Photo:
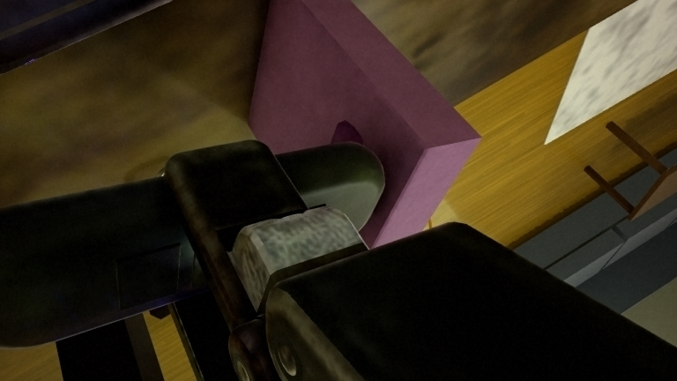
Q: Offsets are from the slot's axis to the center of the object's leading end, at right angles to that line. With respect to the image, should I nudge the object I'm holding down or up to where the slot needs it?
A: up

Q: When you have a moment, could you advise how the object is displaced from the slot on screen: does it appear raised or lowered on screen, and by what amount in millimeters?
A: Lowered, 4.7 mm

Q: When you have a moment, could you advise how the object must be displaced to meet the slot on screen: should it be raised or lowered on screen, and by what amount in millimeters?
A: Raised, 4.7 mm

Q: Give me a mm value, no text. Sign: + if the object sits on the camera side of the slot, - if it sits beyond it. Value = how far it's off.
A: 18.0
